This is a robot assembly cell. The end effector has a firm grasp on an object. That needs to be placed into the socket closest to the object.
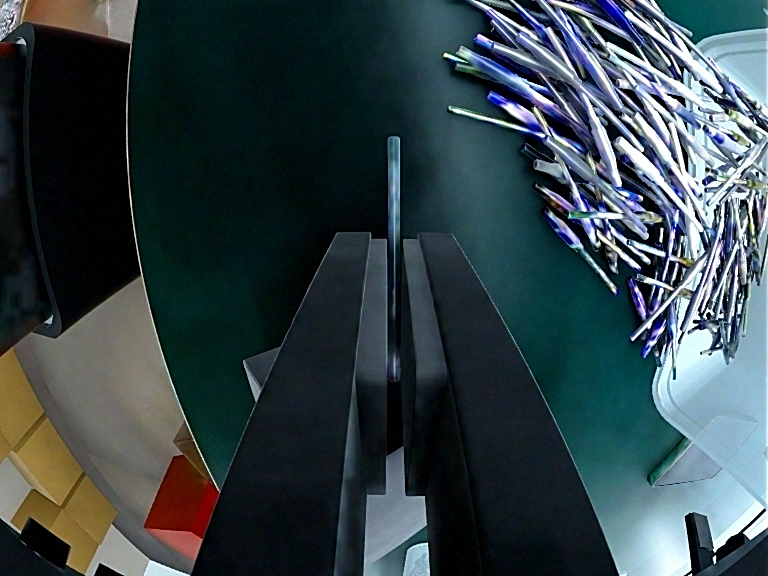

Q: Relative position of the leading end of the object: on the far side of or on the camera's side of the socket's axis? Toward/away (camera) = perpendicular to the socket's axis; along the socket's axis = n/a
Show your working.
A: Leading end at [393, 379], socket at [393, 407]
Gap along the axis ≈ 2.0 mm
Pushed straight in, it lands at [393, 385]
Its miss has a component of 22.1 px away from the camera
Scale that way ≈ 3.02 px/mm
Offset = 22.1 / 3.02 = 7.3 mm
Answer: far side

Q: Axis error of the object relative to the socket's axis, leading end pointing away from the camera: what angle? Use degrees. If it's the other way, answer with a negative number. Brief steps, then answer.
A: If it were straight, the object would be seen about 50° from end-on
It's seen about 58° from end-on
Its tail end leans 58 - 50 = 8° away from the camera, so its leading end points towards the camera
Answer: -8

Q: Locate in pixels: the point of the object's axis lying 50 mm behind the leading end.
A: [393, 142]

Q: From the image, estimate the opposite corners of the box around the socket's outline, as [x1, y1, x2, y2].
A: [381, 399, 406, 416]

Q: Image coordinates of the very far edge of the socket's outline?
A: [393, 399]

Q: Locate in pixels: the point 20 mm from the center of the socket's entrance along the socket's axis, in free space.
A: [392, 327]

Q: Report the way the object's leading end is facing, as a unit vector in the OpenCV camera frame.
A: [0.01, 0.96, 0.29]
